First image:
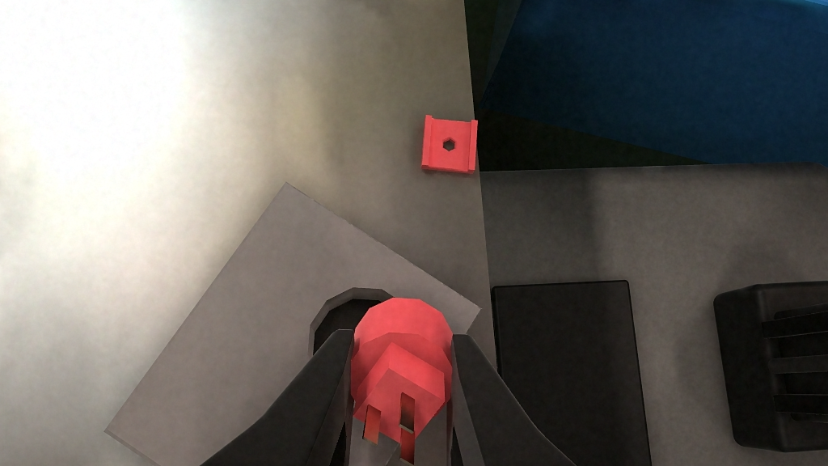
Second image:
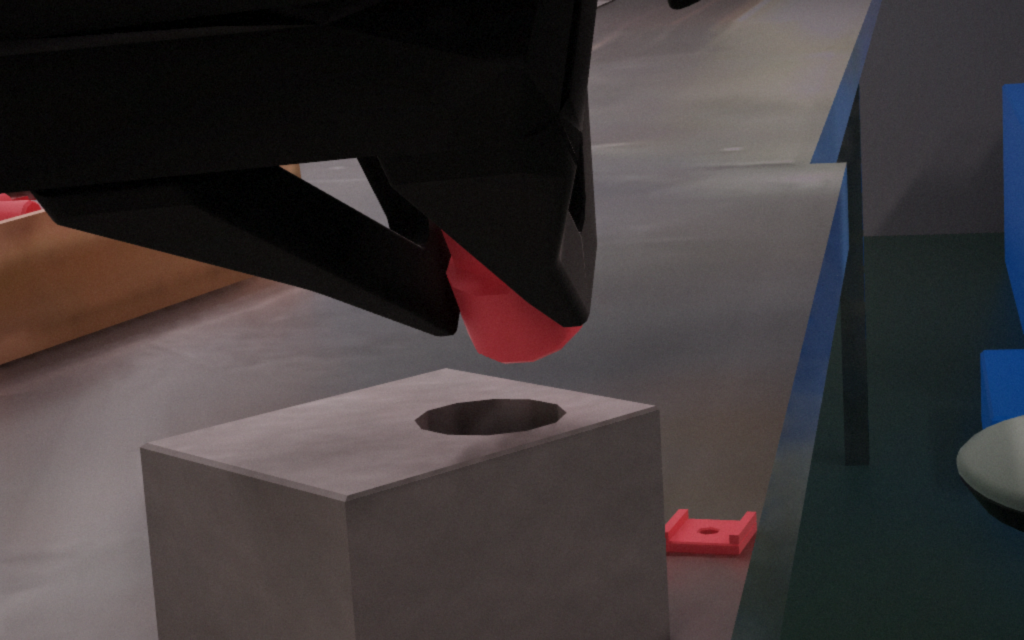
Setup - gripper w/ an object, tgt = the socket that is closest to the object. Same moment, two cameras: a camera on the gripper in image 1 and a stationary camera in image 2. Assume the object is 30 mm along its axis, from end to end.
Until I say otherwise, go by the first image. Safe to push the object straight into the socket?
Not yet. Swing the object's top 5° to the right and 32° toward the top of the picture, pivoting on its leading end. Shift the object 6.8 mm to the left. Then guide it straight in.

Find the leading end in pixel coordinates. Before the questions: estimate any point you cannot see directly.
(403, 340)

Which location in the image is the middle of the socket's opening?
(364, 342)

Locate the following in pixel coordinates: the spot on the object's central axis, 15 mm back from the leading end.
(400, 385)

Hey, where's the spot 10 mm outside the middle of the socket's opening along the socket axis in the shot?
(364, 338)

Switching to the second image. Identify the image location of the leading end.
(529, 324)

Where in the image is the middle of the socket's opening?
(490, 416)

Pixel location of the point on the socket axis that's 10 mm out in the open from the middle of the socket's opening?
(486, 348)

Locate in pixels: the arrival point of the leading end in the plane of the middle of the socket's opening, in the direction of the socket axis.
(535, 417)

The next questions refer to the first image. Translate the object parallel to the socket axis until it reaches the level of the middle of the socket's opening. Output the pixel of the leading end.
(398, 345)
